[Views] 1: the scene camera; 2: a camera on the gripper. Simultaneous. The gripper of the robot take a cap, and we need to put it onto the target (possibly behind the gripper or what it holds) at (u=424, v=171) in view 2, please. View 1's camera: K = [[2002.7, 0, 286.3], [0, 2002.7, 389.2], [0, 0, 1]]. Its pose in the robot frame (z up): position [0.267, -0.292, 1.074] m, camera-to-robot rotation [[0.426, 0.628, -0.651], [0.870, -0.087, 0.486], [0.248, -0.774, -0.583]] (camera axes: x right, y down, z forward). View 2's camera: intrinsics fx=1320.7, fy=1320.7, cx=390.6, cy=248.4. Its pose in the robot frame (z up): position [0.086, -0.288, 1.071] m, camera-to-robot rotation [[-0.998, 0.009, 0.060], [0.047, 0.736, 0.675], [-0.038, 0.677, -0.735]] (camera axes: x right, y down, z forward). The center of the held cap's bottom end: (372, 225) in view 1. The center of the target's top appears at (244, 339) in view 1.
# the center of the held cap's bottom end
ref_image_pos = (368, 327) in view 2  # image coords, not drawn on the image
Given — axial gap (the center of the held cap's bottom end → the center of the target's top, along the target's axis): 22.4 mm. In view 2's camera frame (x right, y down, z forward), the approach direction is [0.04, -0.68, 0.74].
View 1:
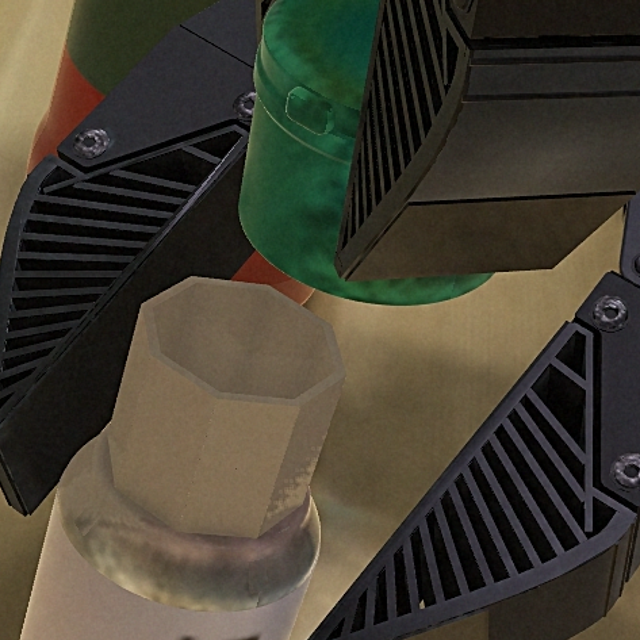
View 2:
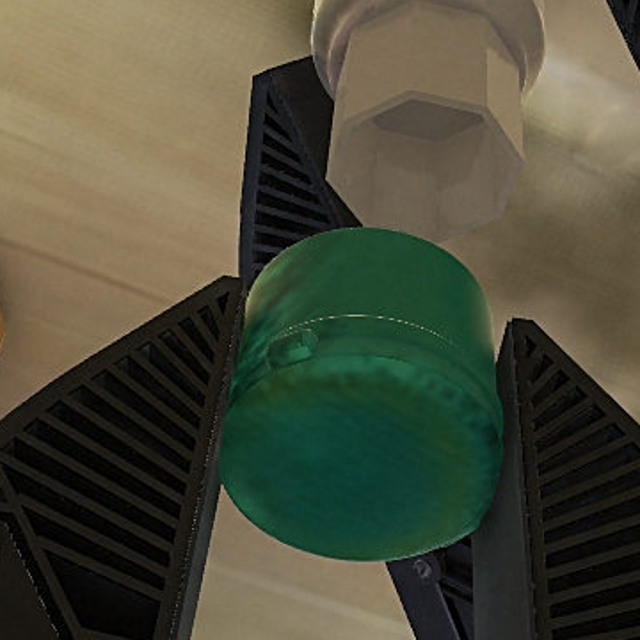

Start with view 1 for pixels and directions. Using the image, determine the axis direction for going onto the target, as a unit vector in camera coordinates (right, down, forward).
[-0.25, 0.77, 0.58]
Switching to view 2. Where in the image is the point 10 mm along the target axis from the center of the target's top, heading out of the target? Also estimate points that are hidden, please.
(422, 218)
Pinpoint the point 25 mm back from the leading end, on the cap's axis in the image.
(359, 463)
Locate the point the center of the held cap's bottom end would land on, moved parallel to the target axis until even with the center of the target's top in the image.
(376, 216)
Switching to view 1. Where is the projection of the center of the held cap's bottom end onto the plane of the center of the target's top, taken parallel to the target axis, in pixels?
(324, 368)
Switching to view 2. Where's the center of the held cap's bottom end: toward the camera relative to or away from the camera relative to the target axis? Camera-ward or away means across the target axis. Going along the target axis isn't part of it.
away
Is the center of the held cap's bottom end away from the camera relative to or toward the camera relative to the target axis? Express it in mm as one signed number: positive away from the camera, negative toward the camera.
8.9
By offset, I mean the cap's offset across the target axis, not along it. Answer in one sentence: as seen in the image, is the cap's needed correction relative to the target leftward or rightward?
Its needed correction is rightward.
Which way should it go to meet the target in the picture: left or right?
Right
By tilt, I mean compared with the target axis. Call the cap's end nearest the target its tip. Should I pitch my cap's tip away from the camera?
No.
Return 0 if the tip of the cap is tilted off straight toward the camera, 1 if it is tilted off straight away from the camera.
1
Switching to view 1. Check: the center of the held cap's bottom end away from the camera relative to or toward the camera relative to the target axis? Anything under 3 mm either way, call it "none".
none
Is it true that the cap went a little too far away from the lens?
No
